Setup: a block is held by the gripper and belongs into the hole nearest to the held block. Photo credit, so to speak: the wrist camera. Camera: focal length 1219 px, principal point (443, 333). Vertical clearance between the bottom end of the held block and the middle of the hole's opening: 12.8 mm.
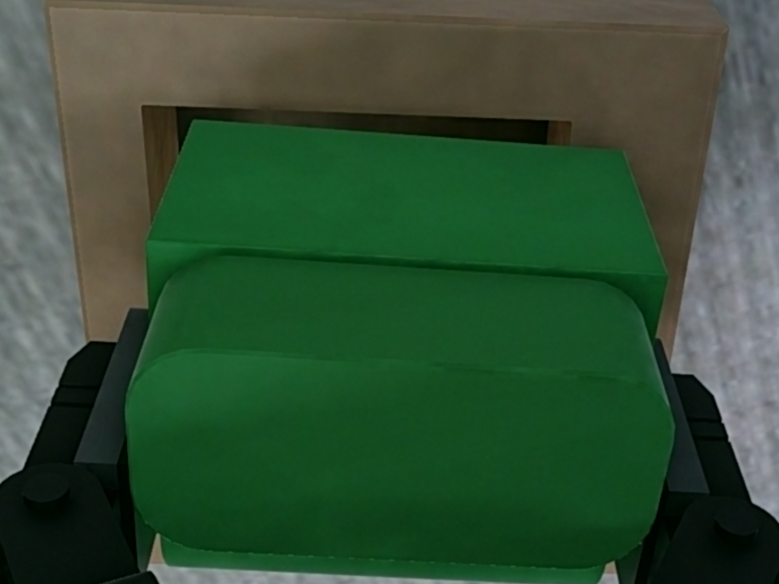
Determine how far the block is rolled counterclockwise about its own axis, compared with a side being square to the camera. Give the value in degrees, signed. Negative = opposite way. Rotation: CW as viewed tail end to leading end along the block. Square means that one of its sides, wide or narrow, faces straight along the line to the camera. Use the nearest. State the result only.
-2.8
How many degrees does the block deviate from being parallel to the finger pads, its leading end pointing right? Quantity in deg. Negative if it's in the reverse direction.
0.3
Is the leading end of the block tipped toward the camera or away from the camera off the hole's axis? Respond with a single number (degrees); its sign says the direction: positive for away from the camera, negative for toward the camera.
-0.6
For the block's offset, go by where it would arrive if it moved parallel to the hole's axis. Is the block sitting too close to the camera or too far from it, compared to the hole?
Too close
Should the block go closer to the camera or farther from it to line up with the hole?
Farther
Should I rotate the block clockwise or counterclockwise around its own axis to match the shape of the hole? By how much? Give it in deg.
Counterclockwise, 2.2°
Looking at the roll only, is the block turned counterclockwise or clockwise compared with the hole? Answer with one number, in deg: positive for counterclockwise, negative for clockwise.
-2.2
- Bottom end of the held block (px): (396, 318)
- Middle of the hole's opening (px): (355, 298)
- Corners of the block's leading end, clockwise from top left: (192, 119), (624, 150), (564, 482), (200, 462)
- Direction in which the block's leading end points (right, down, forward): [-0.02, -0.54, 0.84]
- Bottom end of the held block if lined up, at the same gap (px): (352, 338)
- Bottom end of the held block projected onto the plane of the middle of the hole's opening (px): (397, 279)
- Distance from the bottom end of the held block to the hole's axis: 8.0 mm
